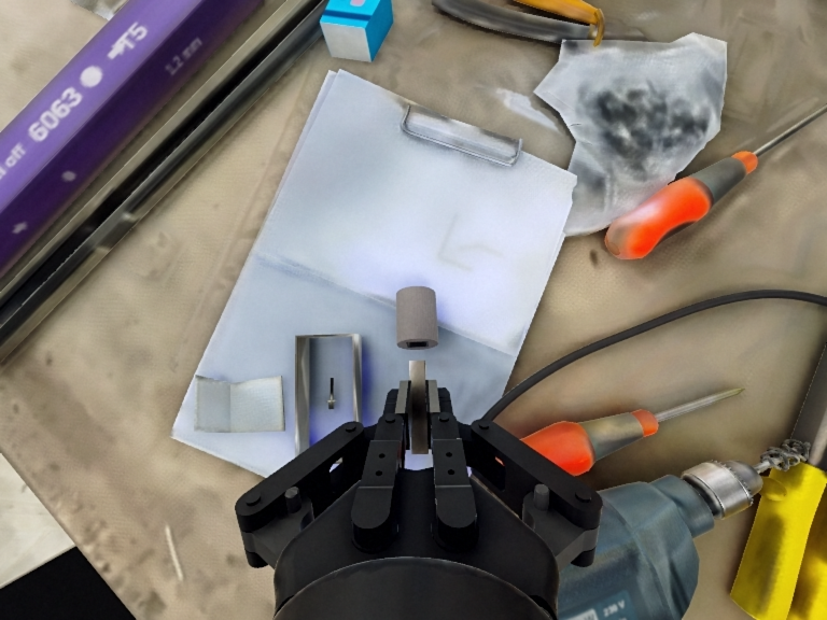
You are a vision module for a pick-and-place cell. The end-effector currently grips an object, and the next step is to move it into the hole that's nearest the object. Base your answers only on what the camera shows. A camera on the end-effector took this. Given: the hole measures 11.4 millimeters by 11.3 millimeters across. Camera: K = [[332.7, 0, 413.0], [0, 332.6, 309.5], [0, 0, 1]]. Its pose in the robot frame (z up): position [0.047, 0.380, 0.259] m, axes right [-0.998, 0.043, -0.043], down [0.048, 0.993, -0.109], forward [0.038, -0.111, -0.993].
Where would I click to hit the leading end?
x=417, y=362

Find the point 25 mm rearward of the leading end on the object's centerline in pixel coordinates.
x=419, y=402

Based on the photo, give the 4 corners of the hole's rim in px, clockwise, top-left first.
x=408, y=342, x=425, y=341, x=426, y=346, x=409, y=347

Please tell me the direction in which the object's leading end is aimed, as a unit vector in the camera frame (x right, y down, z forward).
[-0.03, -0.93, 0.36]

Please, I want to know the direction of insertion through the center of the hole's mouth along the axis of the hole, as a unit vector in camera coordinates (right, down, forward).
[-0.03, -0.93, 0.37]

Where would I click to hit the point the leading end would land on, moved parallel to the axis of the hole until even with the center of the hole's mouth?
x=417, y=345

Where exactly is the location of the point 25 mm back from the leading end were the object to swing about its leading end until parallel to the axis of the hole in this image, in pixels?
x=419, y=402

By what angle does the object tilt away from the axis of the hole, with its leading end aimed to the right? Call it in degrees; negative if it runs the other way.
0.1

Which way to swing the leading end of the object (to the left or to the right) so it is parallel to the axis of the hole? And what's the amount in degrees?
0.1° left

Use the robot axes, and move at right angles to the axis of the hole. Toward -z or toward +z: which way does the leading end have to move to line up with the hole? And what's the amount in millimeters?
Unclear from this view: somewhere between 7 mm -z and 5 mm +z. I'd look again from closer, or from another side.

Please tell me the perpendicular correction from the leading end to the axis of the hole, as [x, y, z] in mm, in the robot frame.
[-0.4, -0.6, 2.2]

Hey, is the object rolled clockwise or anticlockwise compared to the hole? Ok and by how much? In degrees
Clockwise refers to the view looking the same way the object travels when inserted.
Unclear from this view: somewhere between 10.0° clockwise and 23.0° anticlockwise. I'd look again from closer, or from another side.

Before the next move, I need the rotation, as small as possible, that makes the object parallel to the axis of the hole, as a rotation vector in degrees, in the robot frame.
[1, 0, 0]

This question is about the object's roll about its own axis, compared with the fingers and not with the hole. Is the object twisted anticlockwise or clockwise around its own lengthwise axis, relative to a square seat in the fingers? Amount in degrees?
Unclear from this view: somewhere between 15.0° clockwise and 18.0° anticlockwise. A closer look or another angle would help.

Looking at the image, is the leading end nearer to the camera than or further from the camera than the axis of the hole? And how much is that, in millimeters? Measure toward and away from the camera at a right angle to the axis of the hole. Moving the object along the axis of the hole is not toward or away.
Can't tell exactly from this view: probably between 1 mm further and 12 mm further. A closer look or another angle would help.
